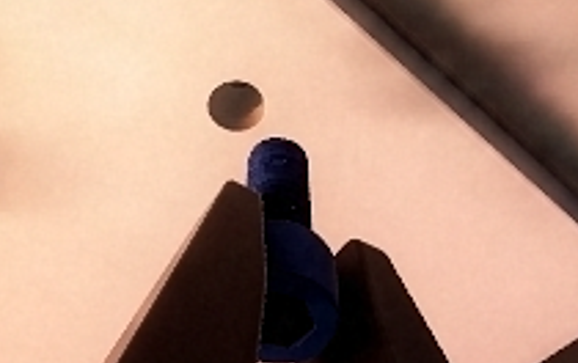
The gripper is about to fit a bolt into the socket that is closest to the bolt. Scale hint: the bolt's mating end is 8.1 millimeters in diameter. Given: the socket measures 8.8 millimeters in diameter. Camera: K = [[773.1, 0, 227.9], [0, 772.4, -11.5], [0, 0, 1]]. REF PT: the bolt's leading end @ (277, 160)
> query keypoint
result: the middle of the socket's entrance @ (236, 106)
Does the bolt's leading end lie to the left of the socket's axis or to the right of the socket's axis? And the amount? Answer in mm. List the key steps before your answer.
Leading end at (277, 160), socket at (236, 106)
Gap along the axis ≈ 17.6 mm
Pushed straight in, it lands at (276, 95)
Its miss has a component of 39.6 px right
Scale that way ≈ 6.37 px/mm
Offset = 39.6 / 6.37 = 6.2 mm
=> 6.2 mm right
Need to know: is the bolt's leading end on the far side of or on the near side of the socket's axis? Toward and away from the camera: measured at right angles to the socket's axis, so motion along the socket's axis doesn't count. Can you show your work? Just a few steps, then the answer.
Leading end at (277, 160), socket at (236, 106)
Gap along the axis ≈ 17.6 mm
Pushed straight in, it lands at (276, 95)
Its miss has a component of 13.0 px to the near side
Scale that way ≈ 5.56 px/mm
Offset = 13.0 / 5.56 = 2.3 mm
=> Near side
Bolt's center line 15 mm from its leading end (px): (277, 233)
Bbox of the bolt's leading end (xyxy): [247, 134, 307, 185]
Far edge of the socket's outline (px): (236, 131)
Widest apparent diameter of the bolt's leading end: 60 px
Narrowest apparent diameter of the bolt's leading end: 51 px
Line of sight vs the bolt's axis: 34°
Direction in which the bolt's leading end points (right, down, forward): [0.06, -0.36, 0.93]
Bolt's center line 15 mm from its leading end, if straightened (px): (278, 234)
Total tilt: 1°
